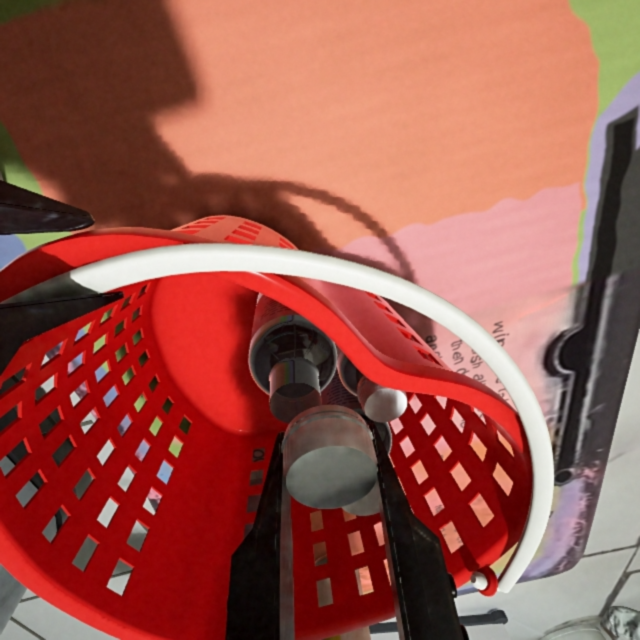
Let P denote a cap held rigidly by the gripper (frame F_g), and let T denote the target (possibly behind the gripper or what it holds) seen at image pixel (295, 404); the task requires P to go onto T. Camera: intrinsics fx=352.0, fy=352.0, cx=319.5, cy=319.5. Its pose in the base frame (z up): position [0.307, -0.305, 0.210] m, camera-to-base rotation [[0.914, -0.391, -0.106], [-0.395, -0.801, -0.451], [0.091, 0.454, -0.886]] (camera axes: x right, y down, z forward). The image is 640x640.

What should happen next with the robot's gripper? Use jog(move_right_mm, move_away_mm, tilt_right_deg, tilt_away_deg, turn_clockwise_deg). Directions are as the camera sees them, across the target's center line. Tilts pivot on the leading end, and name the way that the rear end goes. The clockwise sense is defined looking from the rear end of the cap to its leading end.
jog(-9.7, 5.2, 1, 0, 0)
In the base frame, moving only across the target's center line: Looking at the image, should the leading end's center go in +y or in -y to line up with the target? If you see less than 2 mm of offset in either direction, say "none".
none
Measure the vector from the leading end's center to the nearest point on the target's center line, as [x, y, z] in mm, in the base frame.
[-10.9, -1.6, 0.0]
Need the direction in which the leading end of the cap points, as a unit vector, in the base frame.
[0.01, 0.00, -1.00]
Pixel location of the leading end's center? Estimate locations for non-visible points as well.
[326, 436]
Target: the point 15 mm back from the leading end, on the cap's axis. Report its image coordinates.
[331, 475]
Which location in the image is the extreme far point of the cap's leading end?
[328, 465]
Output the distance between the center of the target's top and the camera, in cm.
14.2 cm
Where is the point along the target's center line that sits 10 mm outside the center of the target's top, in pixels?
[296, 422]
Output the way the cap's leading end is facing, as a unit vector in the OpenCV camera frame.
[-0.08, -0.46, 0.89]
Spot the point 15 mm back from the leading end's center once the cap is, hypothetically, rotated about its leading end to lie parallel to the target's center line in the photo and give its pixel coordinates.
[332, 475]
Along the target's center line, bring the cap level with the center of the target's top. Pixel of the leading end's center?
[319, 390]
